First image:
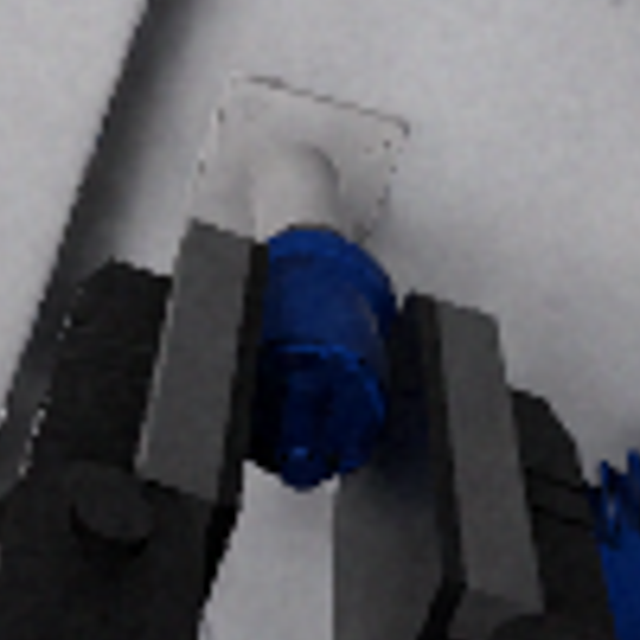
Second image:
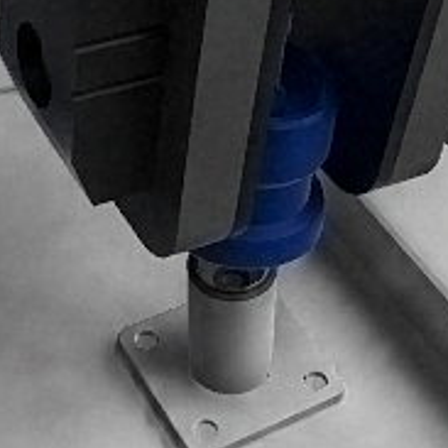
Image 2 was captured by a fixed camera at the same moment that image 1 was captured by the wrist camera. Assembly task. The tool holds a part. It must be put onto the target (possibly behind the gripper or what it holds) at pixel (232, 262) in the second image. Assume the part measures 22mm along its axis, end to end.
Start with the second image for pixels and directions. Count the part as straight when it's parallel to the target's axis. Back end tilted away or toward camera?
away
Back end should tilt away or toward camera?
toward
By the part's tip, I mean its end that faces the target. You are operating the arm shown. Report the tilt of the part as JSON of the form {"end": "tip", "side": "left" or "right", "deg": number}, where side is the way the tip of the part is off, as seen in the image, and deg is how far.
{"end": "tip", "side": "left", "deg": 4}
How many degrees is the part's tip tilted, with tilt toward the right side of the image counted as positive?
-4°
